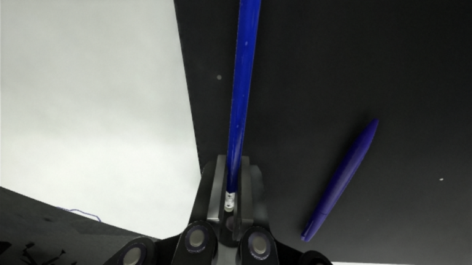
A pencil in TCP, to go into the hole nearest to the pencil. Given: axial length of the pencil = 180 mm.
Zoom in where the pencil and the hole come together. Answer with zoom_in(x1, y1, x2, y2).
zoom_in(190, 150, 290, 250)
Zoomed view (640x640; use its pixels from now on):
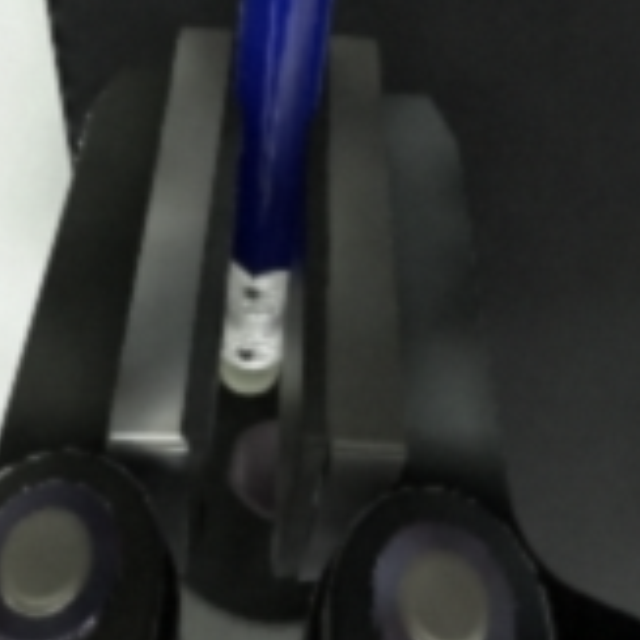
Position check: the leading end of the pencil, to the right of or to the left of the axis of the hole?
left
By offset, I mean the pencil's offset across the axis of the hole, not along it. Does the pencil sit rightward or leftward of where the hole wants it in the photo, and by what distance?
Leftward, 3.6 mm
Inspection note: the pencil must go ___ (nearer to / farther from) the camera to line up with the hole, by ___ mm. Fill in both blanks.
Nearer to, 3.3 mm
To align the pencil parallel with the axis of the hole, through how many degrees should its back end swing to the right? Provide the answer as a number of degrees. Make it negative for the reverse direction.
-1.4
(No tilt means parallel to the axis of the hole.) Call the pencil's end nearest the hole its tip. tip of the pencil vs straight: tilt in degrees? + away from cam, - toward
-5.7°
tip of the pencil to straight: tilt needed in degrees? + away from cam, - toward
+5.7°
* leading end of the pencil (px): (247, 378)
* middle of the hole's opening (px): (277, 467)
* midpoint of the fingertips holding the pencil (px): (272, 96)
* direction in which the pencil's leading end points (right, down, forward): [-0.09, 0.91, 0.41]
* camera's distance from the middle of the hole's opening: 11.1 cm
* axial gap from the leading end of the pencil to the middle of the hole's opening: 0.89 cm
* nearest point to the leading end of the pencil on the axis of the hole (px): (282, 415)
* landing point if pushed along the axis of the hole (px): (244, 430)
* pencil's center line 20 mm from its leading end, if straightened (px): (256, 240)
